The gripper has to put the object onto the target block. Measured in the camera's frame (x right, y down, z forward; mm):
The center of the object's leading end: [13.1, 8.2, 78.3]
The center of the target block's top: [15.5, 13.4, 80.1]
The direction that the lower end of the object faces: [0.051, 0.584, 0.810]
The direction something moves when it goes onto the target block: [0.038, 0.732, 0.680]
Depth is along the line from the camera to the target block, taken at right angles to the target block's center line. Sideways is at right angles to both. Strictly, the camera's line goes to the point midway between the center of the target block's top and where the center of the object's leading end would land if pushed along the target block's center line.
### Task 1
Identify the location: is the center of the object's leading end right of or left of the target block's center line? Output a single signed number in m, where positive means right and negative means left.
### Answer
-0.003
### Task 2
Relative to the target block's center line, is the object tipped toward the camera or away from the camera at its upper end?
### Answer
toward
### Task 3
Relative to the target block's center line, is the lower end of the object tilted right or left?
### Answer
left
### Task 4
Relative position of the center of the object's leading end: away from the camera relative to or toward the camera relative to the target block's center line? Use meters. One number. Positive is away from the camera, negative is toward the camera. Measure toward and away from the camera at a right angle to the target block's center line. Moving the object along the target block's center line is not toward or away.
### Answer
0.002
